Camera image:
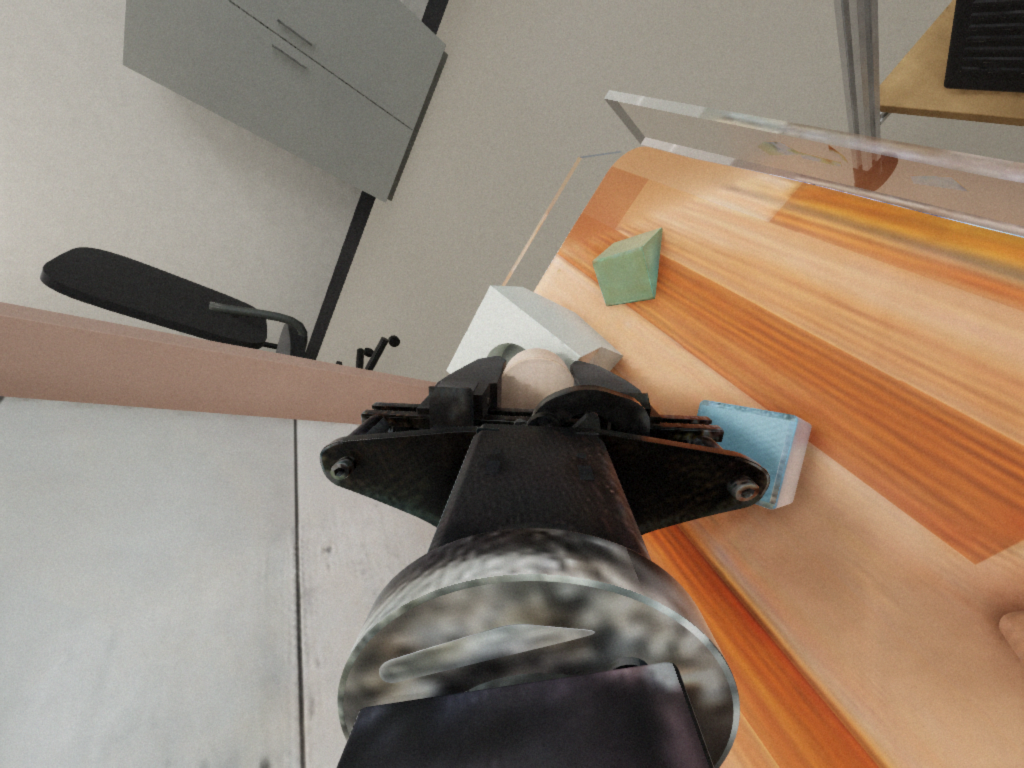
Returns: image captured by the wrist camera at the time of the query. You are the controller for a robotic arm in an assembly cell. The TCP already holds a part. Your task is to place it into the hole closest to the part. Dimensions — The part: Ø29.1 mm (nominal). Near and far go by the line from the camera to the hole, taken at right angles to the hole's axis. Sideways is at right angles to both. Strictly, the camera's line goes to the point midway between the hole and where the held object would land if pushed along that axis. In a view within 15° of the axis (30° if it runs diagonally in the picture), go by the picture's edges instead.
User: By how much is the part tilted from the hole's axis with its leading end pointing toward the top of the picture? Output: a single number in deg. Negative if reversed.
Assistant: 9

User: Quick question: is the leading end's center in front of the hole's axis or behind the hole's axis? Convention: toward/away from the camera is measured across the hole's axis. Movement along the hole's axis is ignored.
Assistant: in front

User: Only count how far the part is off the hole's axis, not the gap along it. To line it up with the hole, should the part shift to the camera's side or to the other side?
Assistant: the other side

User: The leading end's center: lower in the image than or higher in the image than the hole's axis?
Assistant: lower

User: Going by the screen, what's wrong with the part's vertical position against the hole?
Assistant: It's low

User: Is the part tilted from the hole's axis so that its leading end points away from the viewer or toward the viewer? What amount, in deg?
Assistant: away, 24 degrees

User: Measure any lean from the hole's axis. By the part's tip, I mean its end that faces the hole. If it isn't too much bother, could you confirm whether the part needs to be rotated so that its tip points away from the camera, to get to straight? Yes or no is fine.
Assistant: No

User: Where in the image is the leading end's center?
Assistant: x=536, y=381

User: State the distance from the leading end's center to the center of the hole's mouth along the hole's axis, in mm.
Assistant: 9.1 mm

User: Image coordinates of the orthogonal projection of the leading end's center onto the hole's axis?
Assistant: x=500, y=378

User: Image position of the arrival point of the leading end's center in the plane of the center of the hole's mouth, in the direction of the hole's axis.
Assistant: x=544, y=377
